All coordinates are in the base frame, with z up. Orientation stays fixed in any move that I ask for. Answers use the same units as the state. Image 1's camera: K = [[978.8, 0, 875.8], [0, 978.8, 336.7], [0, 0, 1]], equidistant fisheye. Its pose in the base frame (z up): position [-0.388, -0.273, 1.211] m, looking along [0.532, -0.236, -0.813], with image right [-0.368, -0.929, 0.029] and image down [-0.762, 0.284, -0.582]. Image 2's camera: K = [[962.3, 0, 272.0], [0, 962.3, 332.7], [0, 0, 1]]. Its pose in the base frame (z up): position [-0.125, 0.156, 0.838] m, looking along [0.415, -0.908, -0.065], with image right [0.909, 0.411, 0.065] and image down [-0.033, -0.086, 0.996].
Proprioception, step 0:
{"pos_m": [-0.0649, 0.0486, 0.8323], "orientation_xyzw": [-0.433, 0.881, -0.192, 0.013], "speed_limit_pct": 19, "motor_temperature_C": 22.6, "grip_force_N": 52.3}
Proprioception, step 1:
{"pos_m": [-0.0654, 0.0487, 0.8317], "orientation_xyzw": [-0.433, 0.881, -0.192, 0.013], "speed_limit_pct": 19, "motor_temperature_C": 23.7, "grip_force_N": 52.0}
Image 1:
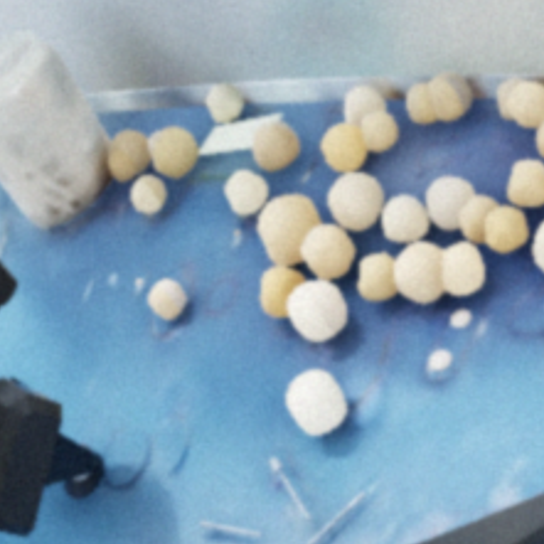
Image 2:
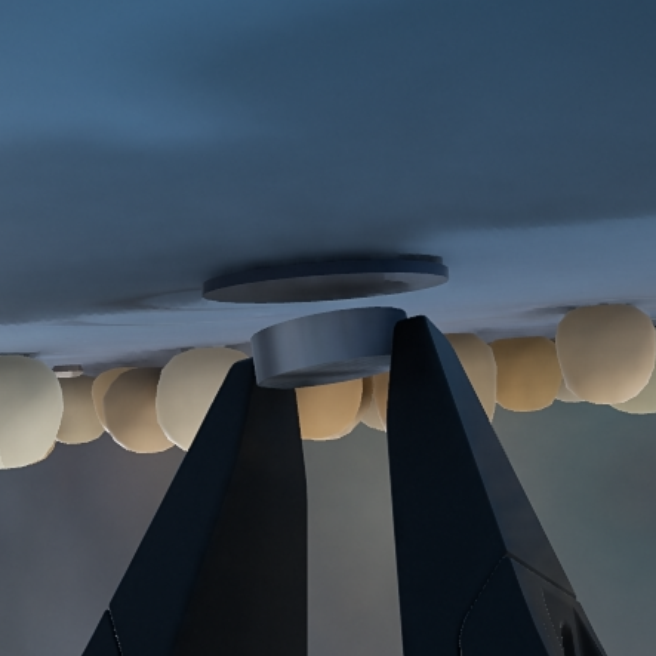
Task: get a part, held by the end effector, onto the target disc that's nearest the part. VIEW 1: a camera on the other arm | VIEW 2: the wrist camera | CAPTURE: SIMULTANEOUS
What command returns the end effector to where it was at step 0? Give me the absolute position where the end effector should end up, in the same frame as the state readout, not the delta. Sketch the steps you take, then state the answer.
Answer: Now at [-0.0654, 0.0487, 0.8317]
Move by [0.0005, -0.0001, 0.0006]
x: -0.0654 + 0.0005 = -0.0649
y: 0.0487 - 0.0001 = 0.0486
z: 0.8317 + 0.0006 = 0.8323
Answer: [-0.0649, 0.0486, 0.8323]
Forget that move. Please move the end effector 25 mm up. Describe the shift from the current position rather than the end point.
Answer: [0.0000, 0.0000, 0.0250]
